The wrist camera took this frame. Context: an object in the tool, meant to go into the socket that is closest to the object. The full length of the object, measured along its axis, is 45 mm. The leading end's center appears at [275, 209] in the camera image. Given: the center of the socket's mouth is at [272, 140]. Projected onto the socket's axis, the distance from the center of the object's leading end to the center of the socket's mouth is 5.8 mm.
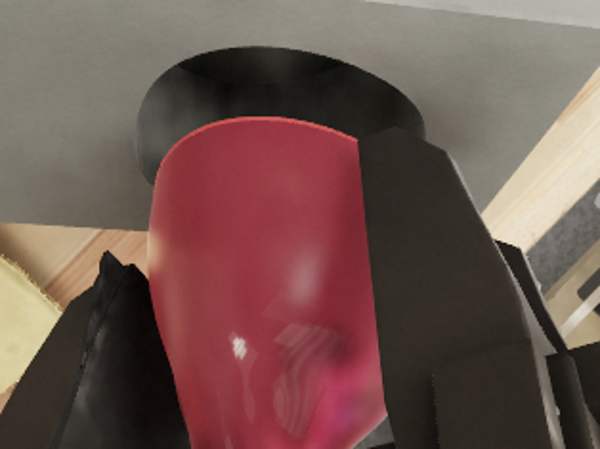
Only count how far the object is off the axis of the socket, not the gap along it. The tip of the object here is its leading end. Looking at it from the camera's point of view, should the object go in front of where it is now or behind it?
front
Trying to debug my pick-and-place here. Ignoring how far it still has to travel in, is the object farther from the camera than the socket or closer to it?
Farther
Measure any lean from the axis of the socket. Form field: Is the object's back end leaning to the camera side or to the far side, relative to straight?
The back end leans 8° to the camera side.
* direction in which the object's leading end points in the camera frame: [-0.03, -0.71, 0.70]
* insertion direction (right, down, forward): [-0.04, -0.80, 0.60]
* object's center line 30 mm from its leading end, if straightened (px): [284, 407]
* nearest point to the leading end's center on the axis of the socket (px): [274, 174]
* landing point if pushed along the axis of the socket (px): [274, 176]
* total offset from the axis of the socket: 10 mm
